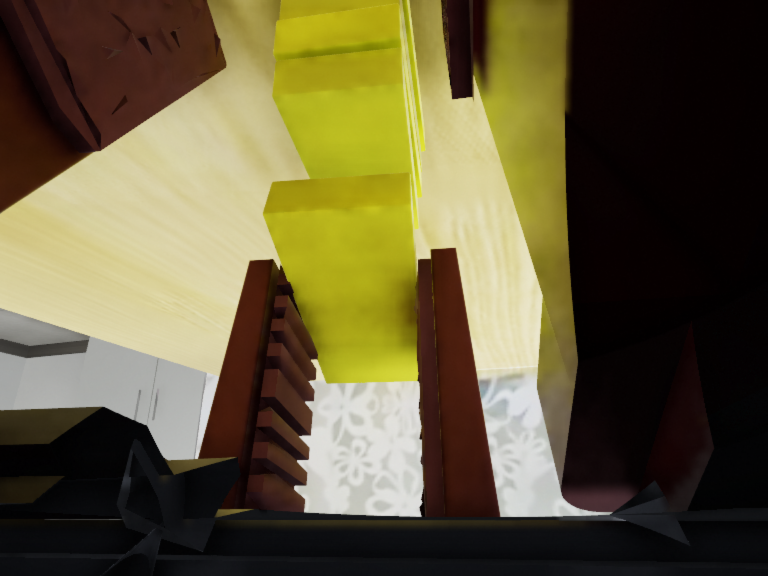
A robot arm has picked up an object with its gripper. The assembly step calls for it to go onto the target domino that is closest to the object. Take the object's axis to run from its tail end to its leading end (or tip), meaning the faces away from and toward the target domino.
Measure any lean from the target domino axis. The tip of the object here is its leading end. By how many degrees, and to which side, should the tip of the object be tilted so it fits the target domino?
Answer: 3° to the left
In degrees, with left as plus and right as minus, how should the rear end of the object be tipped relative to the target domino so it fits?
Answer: -3°
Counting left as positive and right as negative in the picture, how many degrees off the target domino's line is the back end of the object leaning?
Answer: 3°
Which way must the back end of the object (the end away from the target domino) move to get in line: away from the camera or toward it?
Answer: Away from the camera
